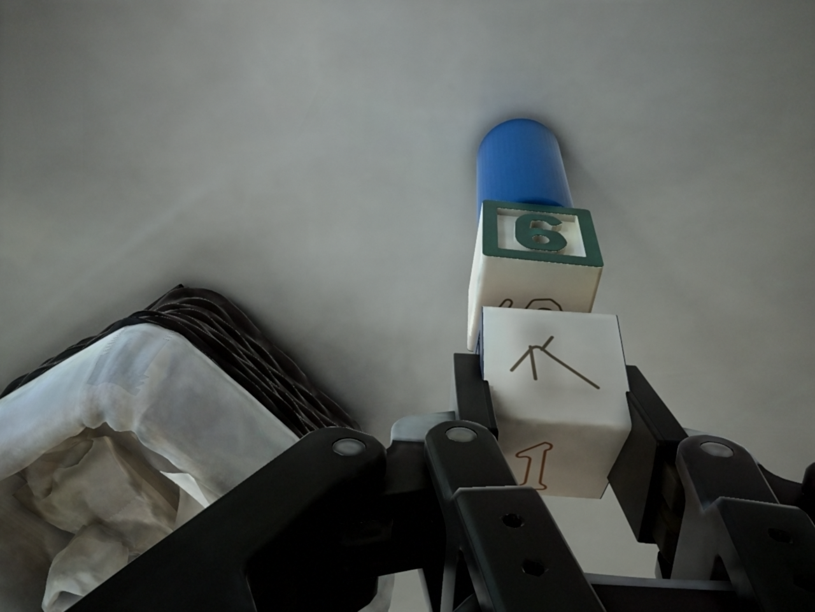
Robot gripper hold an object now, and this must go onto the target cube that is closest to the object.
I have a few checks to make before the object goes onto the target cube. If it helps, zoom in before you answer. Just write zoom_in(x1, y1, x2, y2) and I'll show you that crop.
zoom_in(310, 200, 690, 580)
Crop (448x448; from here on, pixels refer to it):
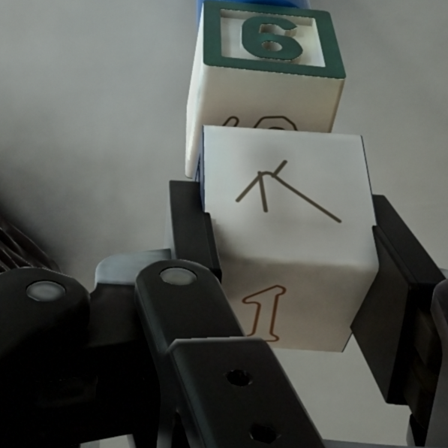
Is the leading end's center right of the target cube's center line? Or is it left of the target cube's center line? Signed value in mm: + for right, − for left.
0
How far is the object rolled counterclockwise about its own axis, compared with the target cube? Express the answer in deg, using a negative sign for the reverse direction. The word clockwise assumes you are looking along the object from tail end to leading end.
+1
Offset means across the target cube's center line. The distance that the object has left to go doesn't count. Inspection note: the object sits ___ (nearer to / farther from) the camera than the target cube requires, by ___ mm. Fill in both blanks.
Farther from, 2 mm
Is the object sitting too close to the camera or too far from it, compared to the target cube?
Too far
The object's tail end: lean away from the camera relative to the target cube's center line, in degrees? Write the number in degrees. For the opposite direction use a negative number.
+12
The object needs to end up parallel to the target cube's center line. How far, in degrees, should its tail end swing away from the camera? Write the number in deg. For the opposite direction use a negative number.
-12
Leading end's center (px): [268, 177]
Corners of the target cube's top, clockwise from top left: [202, 64], [348, 79], [316, 192], [184, 178]
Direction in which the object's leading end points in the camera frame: [0.04, -0.74, 0.67]
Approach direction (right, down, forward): [0.08, -0.58, 0.81]
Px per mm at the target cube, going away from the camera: 3.8
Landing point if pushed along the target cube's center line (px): [263, 137]
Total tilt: 12 degrees
